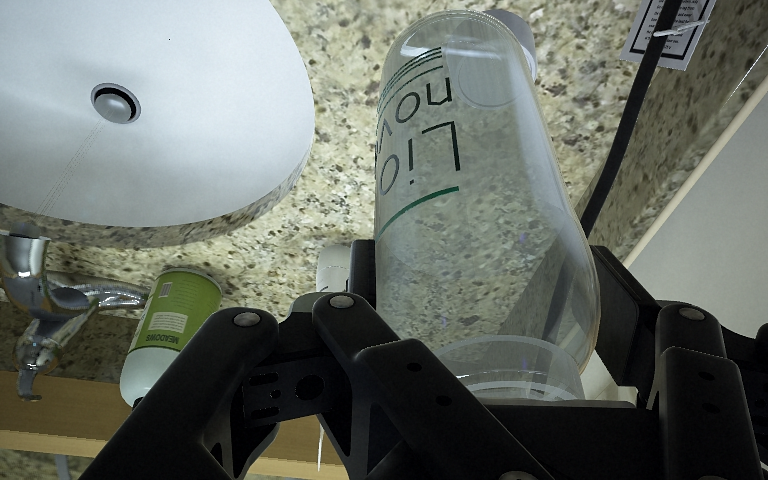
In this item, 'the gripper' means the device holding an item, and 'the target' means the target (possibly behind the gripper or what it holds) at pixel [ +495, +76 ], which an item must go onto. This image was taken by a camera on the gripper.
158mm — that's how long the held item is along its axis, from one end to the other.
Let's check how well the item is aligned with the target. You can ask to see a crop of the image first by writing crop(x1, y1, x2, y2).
crop(280, 0, 640, 360)
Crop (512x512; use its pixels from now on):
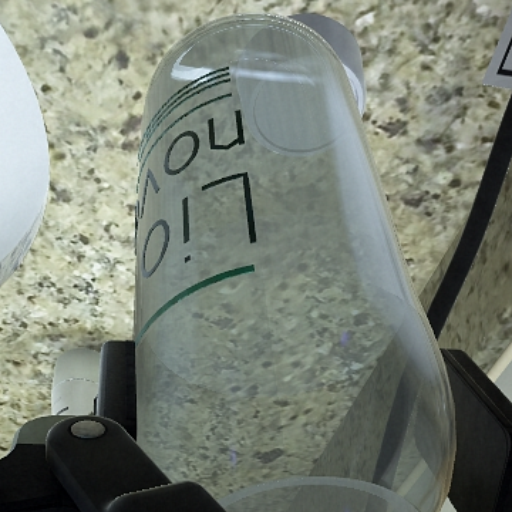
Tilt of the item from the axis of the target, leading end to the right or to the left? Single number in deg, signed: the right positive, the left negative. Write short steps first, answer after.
Leading end at x=245, y=105
50 mm back along its center line: x=260, y=223
If it were straight, that would be at x=257, y=220
The difference has a component of 2.2 px to the right
At about 4.32 px/mm, that's 2.2 / 4.32 = 0.5 mm
Its tail end leans asin(0.5 / 50) = 1° that way, so its leading end points to the left
So: -1
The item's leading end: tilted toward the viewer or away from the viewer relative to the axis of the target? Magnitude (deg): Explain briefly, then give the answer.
Leading end at x=245, y=105
50 mm back along its center line: x=260, y=223
If it were straight, that would be at x=257, y=220
The difference has a component of 4.2 px away from the viewer
At about 3.35 px/mm, that's 4.2 / 3.35 = 1.3 mm
Its tail end leans asin(1.3 / 50) = 1° that way, so its leading end points toward the viewer
So: toward, 1 deg
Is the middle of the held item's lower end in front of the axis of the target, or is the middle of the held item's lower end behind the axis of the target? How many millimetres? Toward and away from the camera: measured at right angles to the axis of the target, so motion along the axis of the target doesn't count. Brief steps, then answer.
Leading end at x=245, y=105, target at x=305, y=108
Gap along the axis ≈ 3.7 mm
Pushed straight on, it lands at x=244, y=97
Its miss has a component of 23.0 px toward the viewer
Scale that way ≈ 3.15 px/mm
Offset = 23.0 / 3.15 = 7.3 mm
So: in front, 7.3 mm
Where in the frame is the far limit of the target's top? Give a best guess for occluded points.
x=311, y=157
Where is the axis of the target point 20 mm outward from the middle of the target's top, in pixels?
x=313, y=149
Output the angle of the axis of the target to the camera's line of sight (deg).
32 deg
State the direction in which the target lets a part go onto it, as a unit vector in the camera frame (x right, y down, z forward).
[0.02, -0.73, 0.68]
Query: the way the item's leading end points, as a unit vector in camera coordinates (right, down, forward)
[0.00, -0.74, 0.67]
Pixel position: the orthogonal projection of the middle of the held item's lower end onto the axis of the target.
x=307, y=116
